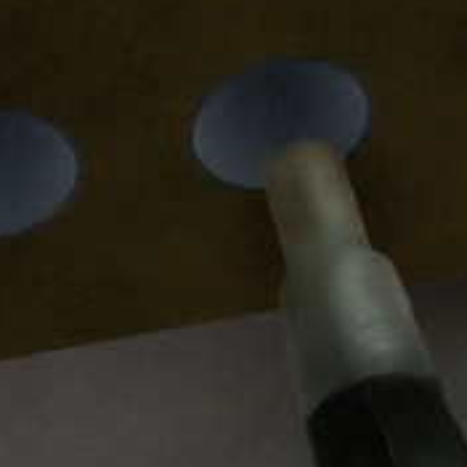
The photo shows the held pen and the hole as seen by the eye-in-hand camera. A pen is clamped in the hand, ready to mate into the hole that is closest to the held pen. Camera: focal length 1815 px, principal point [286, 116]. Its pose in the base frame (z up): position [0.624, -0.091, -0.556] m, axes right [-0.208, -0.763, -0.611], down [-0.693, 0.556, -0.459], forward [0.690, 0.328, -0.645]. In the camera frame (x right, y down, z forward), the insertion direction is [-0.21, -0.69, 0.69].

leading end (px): [300, 164]
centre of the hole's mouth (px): [281, 126]
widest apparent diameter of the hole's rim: 177 px
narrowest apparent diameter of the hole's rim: 122 px
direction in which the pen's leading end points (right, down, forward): [-0.23, -0.73, 0.64]
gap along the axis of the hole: 4 mm
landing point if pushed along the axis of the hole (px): [288, 123]
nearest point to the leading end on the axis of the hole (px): [293, 167]
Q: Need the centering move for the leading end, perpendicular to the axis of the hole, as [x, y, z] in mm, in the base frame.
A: [0.0, 0.6, 0.2]
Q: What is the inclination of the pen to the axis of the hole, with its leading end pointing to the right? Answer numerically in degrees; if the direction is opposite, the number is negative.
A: -1
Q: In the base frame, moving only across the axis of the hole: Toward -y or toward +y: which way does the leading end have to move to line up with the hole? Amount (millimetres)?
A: +y, 1 mm
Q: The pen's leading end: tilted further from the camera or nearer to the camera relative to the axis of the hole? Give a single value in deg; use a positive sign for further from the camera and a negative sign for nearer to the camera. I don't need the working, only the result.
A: -4
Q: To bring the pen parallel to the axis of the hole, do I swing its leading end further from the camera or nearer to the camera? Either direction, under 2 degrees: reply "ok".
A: further
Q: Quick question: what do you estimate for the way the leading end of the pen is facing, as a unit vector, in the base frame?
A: [1.00, -0.02, 0.07]
